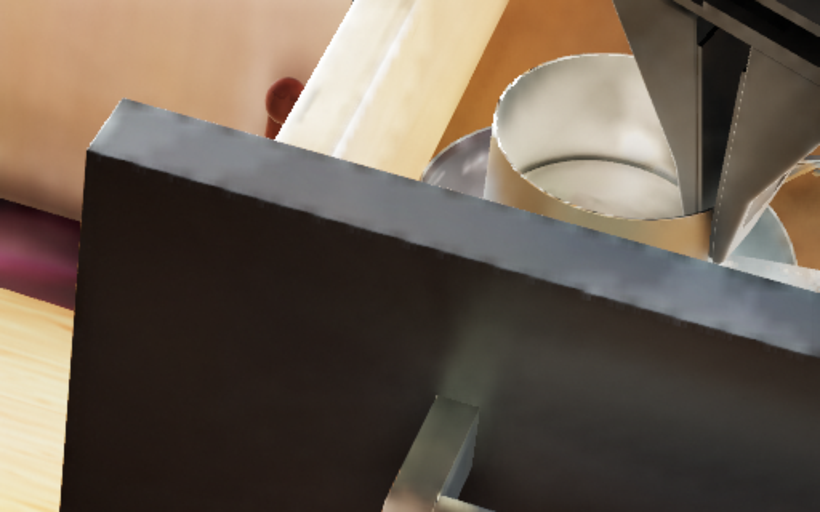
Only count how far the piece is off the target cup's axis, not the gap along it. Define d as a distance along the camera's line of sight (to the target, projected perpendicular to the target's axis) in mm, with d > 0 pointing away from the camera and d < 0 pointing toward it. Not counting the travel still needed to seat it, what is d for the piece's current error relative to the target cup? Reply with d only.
-7.6

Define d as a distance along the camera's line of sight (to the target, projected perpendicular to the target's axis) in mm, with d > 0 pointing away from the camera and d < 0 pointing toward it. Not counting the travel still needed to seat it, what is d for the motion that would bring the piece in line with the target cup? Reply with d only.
7.6

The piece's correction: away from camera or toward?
Away from the camera.

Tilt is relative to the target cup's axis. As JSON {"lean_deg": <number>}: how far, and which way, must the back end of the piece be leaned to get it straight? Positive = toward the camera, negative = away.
{"lean_deg": -5}
